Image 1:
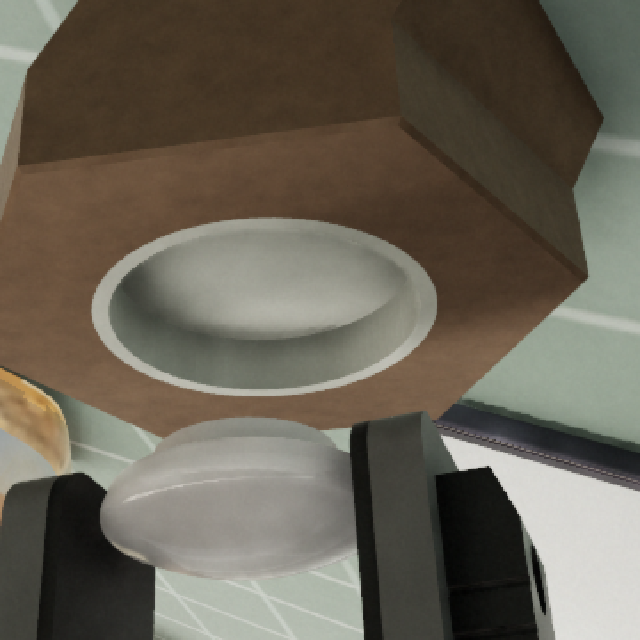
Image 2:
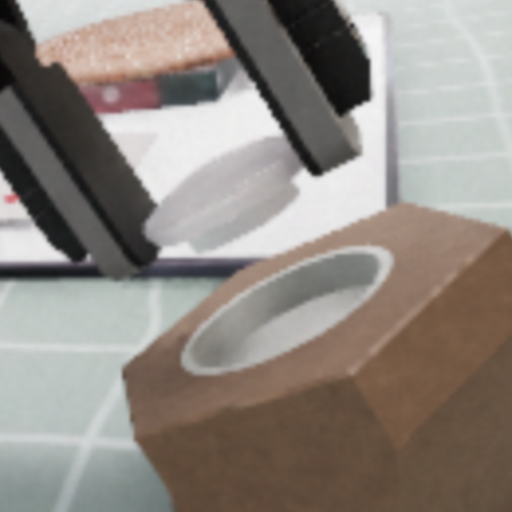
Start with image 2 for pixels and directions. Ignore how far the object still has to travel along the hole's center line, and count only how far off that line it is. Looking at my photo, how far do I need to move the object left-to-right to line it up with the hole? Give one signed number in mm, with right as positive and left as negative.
-2.9 mm

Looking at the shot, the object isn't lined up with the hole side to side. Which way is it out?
Right

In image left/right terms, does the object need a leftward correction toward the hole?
Yes
